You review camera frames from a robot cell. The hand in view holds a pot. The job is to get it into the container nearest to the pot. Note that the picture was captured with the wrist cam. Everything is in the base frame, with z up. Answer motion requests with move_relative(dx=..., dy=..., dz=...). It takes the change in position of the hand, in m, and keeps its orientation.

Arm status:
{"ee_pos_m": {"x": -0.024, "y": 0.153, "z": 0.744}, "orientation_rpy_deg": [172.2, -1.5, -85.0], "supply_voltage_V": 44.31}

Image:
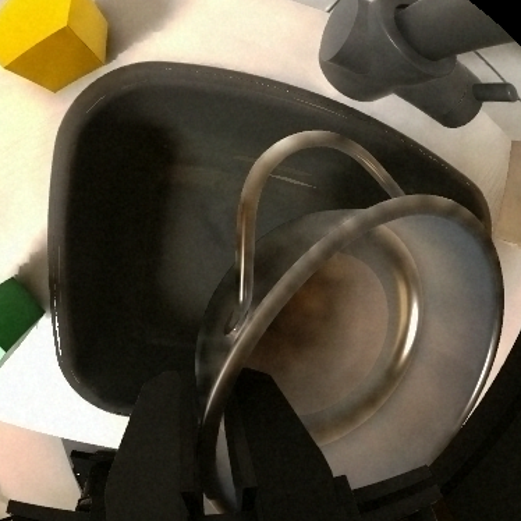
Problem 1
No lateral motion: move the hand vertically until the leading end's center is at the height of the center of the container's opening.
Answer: move_relative(dx=0.000, dy=0.000, dz=-0.016)
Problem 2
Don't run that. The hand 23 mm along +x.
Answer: move_relative(dx=0.023, dy=0.000, dz=0.000)
